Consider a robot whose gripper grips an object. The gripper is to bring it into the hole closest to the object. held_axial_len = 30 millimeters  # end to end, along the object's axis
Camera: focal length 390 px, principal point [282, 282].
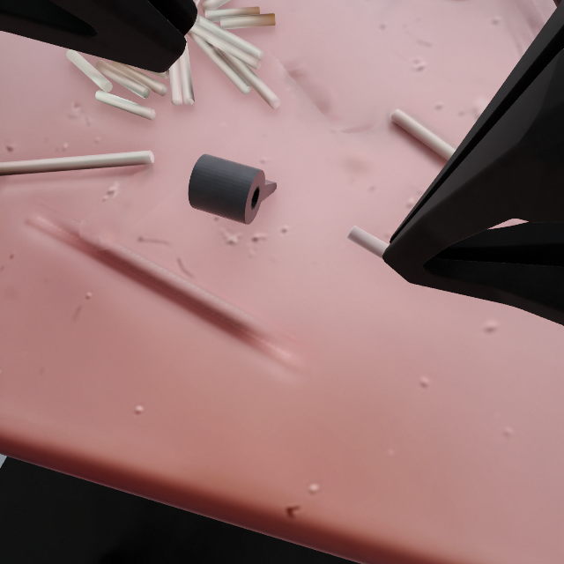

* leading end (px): [349, 231]
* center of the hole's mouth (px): [255, 197]
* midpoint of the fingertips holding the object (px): [400, 259]
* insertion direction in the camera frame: [-0.94, -0.31, 0.14]
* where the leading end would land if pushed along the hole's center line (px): [248, 201]
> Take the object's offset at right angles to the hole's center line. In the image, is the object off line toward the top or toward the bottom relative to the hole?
Toward the bottom
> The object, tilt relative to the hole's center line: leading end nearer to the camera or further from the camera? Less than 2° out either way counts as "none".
nearer
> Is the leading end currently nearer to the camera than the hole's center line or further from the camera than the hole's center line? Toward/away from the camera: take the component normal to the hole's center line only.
nearer
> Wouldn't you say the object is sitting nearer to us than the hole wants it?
Yes
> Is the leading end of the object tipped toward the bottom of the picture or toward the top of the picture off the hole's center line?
up
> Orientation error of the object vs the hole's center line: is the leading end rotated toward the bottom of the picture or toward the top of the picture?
up
